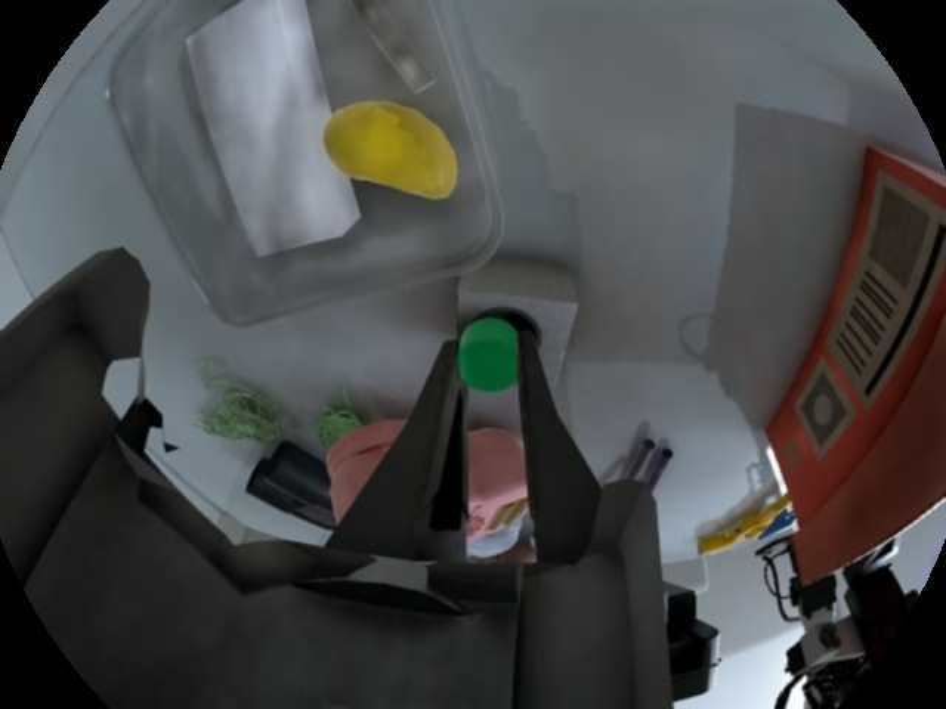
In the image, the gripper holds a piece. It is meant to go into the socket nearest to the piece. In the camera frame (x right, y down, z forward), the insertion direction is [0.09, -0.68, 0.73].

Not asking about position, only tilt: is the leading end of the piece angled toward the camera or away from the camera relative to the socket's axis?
away

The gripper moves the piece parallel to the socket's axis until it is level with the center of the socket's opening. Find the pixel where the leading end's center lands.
[491, 338]

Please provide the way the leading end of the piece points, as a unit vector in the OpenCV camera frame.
[0.09, -0.59, 0.81]

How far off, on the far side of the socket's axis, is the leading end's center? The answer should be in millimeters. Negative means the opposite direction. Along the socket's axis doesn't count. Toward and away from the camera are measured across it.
+0.1

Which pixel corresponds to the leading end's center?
[490, 345]

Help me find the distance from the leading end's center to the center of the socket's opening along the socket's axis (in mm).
3.7

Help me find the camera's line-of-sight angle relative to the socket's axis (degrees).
40

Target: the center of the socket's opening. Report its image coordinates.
[504, 339]
